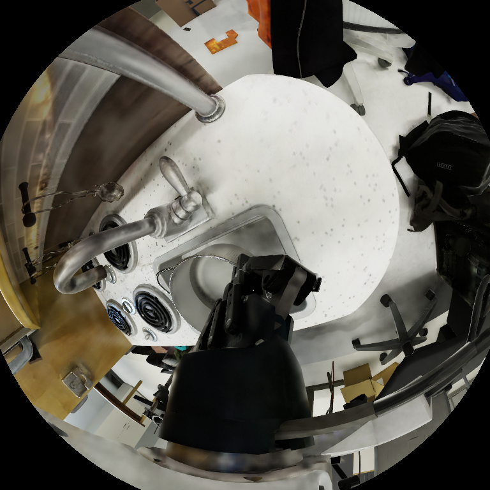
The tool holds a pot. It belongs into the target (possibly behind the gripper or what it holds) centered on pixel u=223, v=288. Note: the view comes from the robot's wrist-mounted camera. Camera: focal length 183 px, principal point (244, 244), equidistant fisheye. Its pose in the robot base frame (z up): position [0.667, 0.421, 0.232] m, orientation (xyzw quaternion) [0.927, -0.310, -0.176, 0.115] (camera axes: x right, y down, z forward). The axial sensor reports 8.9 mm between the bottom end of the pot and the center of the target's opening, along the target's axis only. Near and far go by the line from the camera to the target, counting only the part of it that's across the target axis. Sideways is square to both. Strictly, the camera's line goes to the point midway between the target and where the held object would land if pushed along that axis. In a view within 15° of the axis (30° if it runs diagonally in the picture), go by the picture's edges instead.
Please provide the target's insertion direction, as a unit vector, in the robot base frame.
[0.00, 0.00, -1.00]
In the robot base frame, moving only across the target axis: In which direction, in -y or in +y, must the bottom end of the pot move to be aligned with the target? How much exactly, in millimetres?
8 mm -y
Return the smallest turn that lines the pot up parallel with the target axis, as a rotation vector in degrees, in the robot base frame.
[0, 0, 0]
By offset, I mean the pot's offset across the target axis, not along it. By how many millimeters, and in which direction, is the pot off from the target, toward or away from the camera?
28 mm toward the camera
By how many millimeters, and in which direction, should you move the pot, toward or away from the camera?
28 mm away from the camera
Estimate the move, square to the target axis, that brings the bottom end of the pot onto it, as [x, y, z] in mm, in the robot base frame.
[-26.5, -8.2, 0.0]
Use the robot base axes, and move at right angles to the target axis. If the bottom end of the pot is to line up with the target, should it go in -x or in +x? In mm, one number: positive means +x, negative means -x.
-26
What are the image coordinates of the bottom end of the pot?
(230, 279)
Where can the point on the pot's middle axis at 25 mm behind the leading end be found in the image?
(224, 288)
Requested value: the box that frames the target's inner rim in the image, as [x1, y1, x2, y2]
[155, 211, 309, 331]
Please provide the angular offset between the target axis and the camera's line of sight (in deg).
39
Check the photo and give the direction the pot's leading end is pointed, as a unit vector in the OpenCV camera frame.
[0.25, -0.33, 0.91]
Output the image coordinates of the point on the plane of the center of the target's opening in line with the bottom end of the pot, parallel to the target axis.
(232, 276)
